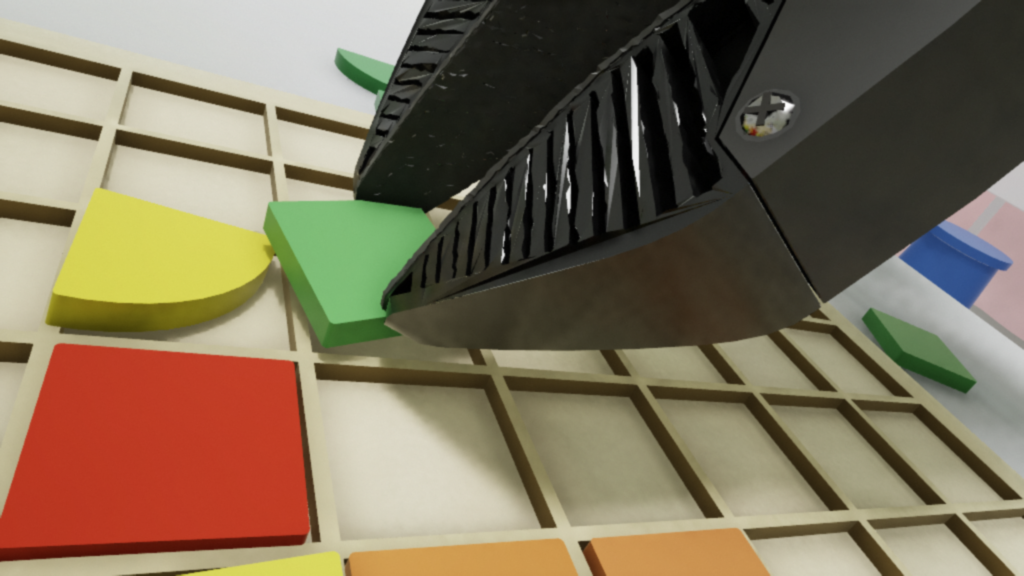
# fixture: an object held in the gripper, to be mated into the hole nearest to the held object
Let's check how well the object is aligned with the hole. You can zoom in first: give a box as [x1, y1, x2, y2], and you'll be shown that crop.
[160, 116, 620, 576]
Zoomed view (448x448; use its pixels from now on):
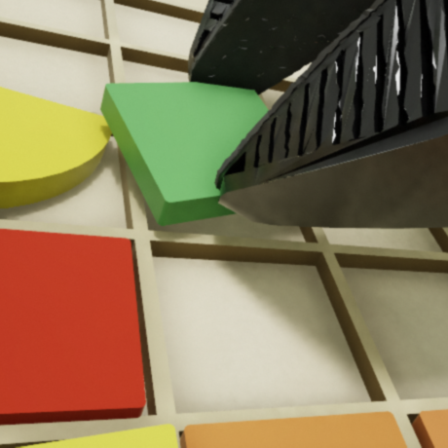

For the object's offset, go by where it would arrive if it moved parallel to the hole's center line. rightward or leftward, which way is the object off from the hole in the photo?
leftward

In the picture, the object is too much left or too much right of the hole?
Too much left

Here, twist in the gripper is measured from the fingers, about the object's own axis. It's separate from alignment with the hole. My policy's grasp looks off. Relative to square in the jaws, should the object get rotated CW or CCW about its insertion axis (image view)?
CW

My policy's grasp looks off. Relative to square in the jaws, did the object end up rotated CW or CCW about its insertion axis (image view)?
CCW

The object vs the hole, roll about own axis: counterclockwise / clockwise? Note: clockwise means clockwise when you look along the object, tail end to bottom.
Counterclockwise

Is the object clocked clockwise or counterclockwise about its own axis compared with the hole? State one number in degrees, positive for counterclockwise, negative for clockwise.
16.6

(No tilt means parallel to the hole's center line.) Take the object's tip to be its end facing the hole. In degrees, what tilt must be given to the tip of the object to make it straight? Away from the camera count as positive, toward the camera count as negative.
-7.0°

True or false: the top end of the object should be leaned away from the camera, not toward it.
True

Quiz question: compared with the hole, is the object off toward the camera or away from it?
Toward it
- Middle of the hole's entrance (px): [222, 181]
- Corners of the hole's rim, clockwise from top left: [131, 123], [277, 145], [319, 243], [146, 230]
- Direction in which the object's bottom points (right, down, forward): [-0.39, 0.72, 0.58]
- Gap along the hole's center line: 4.8 mm
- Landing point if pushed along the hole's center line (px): [197, 178]
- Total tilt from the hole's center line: 7.0°
